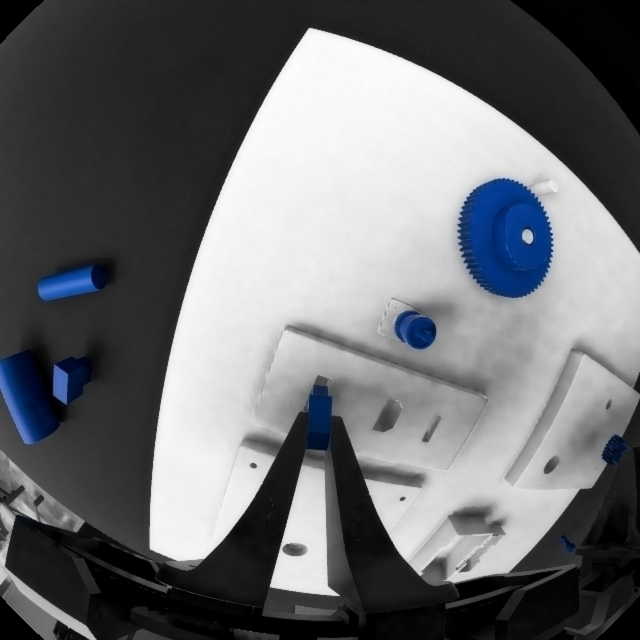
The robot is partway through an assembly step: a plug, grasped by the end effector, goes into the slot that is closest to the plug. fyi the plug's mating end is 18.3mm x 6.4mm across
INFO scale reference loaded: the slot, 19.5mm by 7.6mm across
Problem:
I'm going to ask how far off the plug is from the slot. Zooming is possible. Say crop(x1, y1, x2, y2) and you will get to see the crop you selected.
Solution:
crop(260, 350, 360, 450)
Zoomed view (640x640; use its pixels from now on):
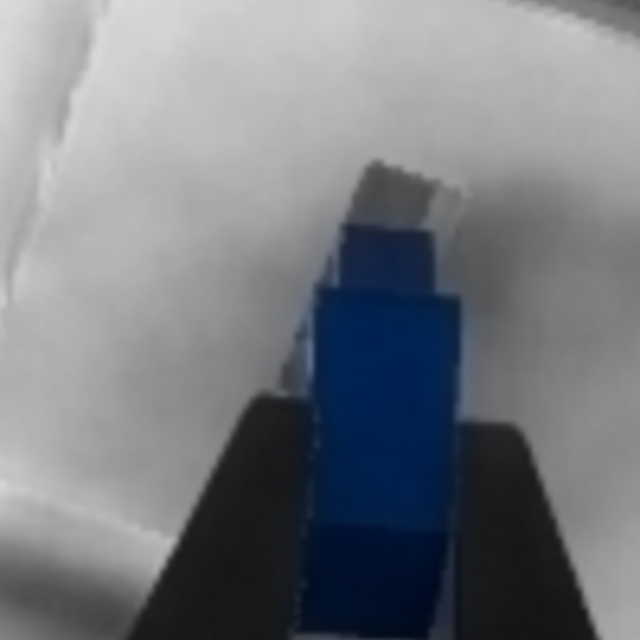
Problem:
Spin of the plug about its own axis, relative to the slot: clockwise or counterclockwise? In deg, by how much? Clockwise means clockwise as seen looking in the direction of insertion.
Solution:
Counterclockwise, 15.2°
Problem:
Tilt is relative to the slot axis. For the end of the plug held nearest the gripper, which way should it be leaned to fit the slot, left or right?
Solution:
right
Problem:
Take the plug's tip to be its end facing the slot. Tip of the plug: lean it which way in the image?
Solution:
Left
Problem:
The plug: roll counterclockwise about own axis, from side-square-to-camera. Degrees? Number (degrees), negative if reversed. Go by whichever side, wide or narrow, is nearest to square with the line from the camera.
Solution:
-4.8
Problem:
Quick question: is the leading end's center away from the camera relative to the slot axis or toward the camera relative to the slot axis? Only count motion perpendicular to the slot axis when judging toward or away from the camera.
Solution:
Away
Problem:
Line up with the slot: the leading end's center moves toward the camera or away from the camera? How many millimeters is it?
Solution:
Toward, 2.0 mm
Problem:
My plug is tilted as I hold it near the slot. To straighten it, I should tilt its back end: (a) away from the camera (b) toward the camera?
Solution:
b
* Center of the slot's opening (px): (370, 293)
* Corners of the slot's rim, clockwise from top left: (369, 159), (469, 192), (371, 419), (275, 389)
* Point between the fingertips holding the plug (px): (363, 437)
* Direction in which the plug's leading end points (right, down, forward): [0.01, -0.34, 0.94]
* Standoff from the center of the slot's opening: 2.5 mm
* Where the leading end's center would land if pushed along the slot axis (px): (372, 318)
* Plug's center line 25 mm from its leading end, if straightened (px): (394, 517)
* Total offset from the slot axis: 2.0 mm
